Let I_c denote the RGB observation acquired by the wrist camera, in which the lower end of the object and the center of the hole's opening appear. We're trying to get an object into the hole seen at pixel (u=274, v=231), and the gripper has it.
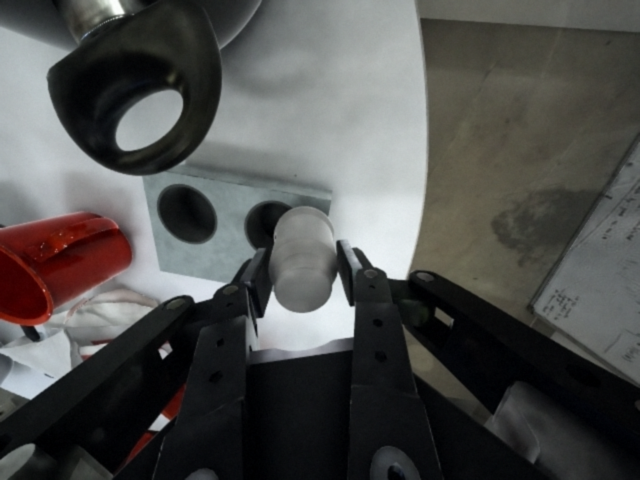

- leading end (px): (304, 234)
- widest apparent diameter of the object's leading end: 58 px
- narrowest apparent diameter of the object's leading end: 55 px
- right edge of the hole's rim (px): (303, 232)
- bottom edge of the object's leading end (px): (305, 260)
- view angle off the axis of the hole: 27°
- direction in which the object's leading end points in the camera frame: [-0.08, -0.39, 0.92]
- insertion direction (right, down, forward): [0.08, -0.38, 0.92]
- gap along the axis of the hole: 5 mm
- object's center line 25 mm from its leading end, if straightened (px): (298, 248)
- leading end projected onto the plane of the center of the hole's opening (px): (305, 232)

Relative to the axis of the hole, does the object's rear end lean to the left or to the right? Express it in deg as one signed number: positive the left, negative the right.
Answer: -9

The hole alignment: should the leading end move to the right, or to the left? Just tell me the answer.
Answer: left

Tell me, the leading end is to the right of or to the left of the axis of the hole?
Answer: right

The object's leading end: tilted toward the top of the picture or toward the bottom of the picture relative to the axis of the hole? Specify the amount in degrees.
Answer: 0°
